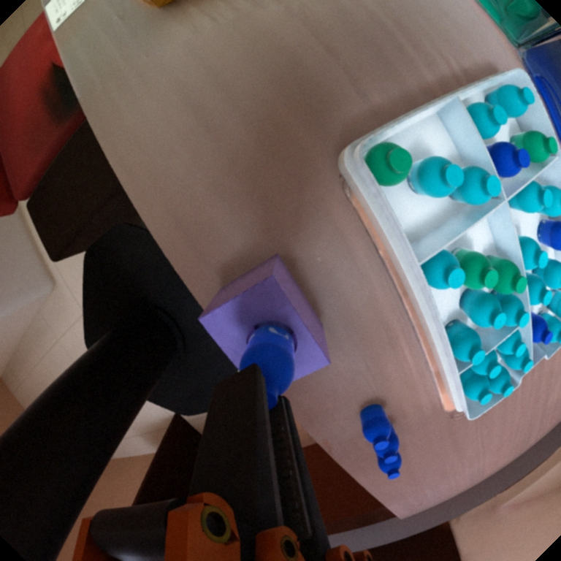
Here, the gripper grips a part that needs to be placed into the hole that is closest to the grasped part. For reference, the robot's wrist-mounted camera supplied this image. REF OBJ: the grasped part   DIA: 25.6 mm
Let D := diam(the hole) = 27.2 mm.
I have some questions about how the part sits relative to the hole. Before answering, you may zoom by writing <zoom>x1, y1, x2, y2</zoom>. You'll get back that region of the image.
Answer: <zoom>210, 300, 320, 410</zoom>
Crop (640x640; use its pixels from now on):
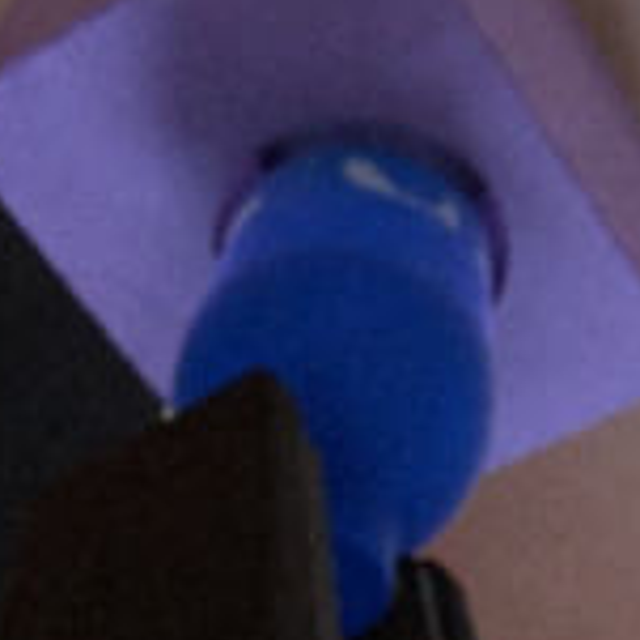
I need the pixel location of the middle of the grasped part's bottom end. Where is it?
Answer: [360, 255]
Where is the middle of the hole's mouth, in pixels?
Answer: [360, 252]
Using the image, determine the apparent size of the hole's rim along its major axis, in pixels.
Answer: 297 px
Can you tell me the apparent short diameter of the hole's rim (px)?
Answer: 250 px
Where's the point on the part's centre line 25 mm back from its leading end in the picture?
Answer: [326, 437]
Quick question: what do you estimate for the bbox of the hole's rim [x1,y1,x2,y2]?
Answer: [212, 119, 509, 371]
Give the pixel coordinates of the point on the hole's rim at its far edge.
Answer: [344, 370]
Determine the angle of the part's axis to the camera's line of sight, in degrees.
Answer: 35°
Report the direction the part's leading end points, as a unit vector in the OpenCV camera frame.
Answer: [0.07, -0.35, 0.93]
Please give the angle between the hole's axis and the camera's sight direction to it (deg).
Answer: 32°
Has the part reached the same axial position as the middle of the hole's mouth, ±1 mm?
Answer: yes
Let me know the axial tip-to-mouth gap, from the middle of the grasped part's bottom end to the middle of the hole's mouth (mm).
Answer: 0.9 mm
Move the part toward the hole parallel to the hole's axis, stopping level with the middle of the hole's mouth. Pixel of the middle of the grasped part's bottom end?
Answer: [361, 250]
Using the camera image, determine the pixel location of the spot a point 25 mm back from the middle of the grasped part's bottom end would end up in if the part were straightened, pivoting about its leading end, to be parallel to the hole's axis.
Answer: [336, 426]
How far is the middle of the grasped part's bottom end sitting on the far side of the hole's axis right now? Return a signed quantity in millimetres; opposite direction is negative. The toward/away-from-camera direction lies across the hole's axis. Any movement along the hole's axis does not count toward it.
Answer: -0.2
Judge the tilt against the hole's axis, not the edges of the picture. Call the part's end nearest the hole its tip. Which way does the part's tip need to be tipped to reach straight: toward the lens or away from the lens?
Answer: Away from the lens, by 3°.
